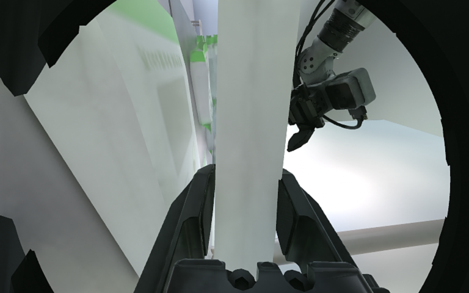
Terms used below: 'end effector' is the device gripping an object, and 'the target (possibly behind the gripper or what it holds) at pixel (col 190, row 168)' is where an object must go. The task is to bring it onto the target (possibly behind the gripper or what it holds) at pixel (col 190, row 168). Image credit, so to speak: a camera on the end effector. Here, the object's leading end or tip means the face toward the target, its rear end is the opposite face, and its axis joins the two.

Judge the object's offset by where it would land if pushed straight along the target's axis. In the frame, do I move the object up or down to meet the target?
down
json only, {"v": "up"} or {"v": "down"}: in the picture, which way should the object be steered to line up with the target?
{"v": "down"}
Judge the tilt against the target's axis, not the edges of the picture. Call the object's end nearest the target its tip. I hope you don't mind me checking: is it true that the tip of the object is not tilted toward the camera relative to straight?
Yes
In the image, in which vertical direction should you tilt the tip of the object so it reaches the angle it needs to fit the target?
Down
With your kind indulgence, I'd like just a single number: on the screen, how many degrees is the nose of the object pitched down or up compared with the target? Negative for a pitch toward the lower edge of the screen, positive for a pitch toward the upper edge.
+6°
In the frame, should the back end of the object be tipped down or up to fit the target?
up
